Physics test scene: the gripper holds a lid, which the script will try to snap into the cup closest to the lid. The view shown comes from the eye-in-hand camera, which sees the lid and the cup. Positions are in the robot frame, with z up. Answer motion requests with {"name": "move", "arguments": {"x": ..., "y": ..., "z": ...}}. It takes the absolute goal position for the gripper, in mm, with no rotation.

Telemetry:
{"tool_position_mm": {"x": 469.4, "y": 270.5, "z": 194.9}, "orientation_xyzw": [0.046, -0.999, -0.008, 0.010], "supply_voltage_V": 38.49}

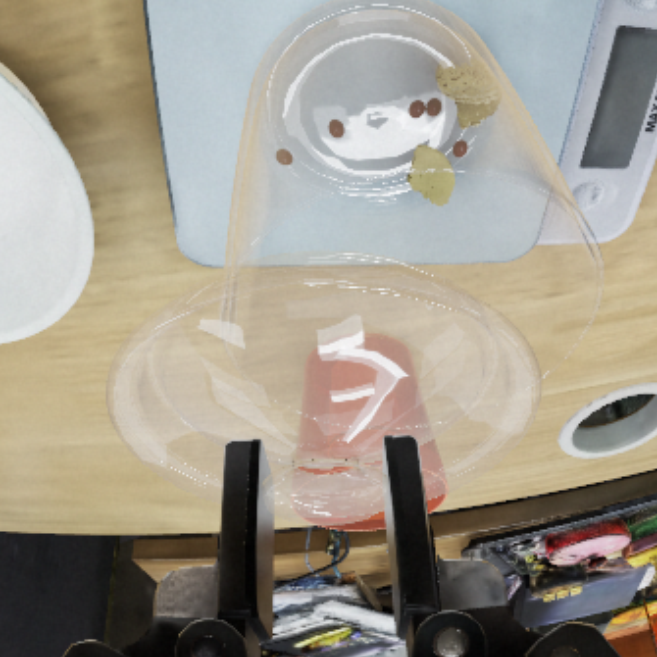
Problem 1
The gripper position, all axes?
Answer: {"x": 469.4, "y": 270.5, "z": 194.9}

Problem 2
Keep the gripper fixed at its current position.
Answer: {"name": "move", "arguments": {"x": 469.4, "y": 270.5, "z": 194.9}}
